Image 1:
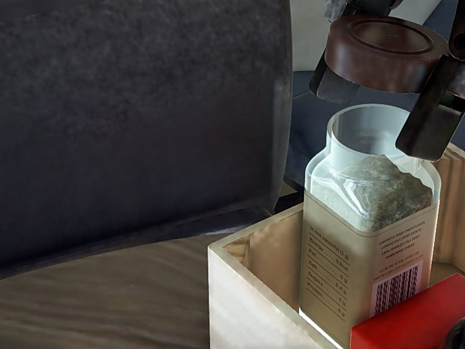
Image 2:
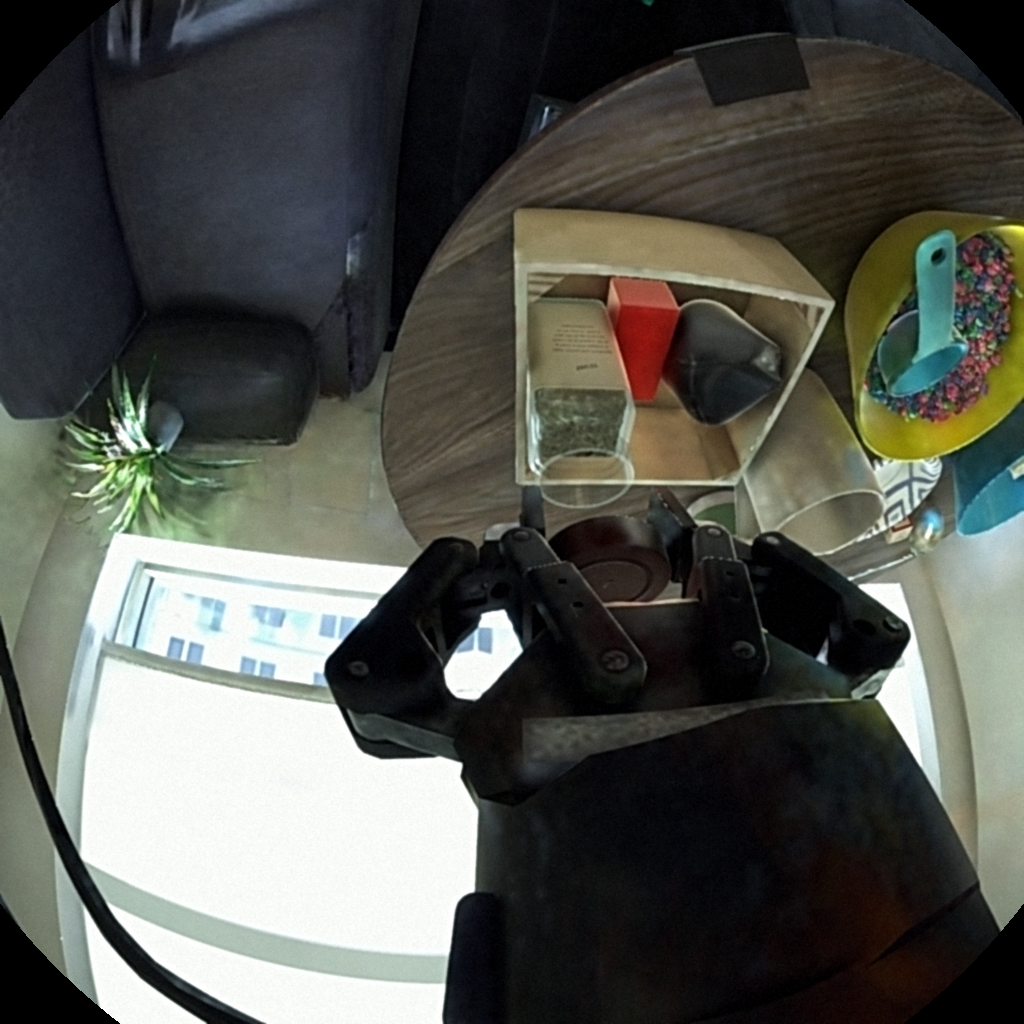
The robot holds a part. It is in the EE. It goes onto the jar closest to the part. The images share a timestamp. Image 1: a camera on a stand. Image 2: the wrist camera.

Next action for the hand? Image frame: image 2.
Swing the part's rear end 10° to the far side, pivoting on its leading end. Shift the part 3.5 mm left and 4.4 mm to the near side. Then slide it straight on.
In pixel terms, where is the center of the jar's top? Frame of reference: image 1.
(377, 129)
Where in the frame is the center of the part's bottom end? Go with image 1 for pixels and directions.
(383, 67)
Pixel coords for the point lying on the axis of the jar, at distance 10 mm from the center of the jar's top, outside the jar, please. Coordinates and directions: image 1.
(378, 107)
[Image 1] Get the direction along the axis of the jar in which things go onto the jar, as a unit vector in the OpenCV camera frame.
[0.00, 0.82, 0.58]
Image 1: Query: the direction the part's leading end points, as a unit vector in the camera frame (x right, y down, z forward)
[-0.14, 0.87, 0.48]
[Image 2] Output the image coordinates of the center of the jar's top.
(584, 480)
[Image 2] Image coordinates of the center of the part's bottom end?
(603, 556)
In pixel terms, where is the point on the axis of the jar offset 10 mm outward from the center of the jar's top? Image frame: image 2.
(587, 502)
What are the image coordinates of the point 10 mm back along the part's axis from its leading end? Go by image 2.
(606, 580)
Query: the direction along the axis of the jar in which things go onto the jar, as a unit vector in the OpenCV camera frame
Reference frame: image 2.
[0.00, -0.84, 0.54]
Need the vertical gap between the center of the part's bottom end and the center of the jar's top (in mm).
30.8
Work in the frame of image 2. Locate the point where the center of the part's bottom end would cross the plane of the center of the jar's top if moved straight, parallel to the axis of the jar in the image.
(594, 486)
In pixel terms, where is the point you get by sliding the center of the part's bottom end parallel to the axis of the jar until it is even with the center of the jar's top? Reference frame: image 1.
(377, 137)
